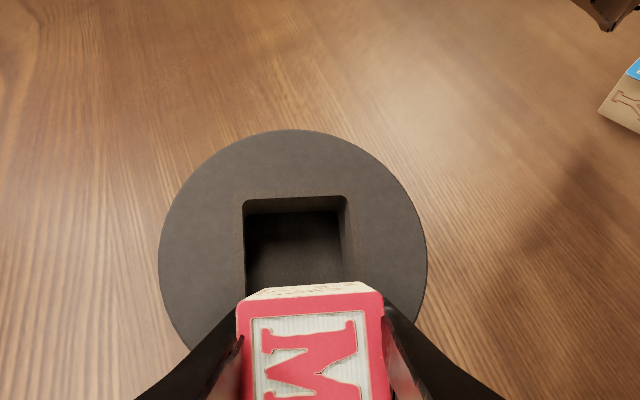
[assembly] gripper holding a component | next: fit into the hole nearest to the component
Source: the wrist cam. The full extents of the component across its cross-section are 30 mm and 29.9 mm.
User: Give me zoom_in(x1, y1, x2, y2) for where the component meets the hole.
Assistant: zoom_in(200, 70, 530, 400)
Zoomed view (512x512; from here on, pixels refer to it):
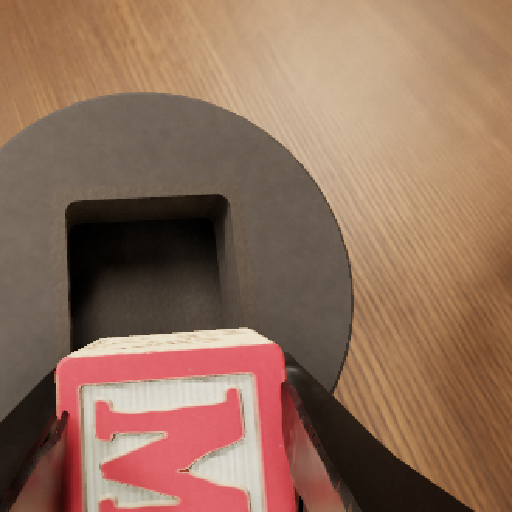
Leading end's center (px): (180, 419)
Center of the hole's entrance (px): (155, 278)
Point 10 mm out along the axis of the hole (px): (160, 268)
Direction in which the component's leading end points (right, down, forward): [0.00, 0.15, 0.99]
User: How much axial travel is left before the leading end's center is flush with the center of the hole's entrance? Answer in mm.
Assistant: Can't tell exactly when looking along the axis: about 4 to 18 mm. A side view would settle it.
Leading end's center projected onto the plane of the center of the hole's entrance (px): (172, 417)
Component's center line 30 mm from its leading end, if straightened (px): (212, 428)
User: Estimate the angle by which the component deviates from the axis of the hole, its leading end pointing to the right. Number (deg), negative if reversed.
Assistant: 9
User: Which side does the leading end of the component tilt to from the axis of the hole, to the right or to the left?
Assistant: Right
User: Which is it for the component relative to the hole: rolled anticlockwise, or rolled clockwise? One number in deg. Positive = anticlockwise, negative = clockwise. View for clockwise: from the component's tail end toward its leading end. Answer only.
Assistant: -1
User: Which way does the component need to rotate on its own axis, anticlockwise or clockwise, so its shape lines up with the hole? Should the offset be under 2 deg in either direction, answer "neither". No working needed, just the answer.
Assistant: neither
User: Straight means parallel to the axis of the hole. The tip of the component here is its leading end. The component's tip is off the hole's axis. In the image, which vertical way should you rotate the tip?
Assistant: Down
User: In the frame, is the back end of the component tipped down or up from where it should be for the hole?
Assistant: down
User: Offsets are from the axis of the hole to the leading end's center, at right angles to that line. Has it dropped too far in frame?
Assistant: Yes
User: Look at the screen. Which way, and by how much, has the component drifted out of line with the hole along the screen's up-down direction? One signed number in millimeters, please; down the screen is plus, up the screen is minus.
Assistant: +27.0 mm
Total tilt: 13 deg
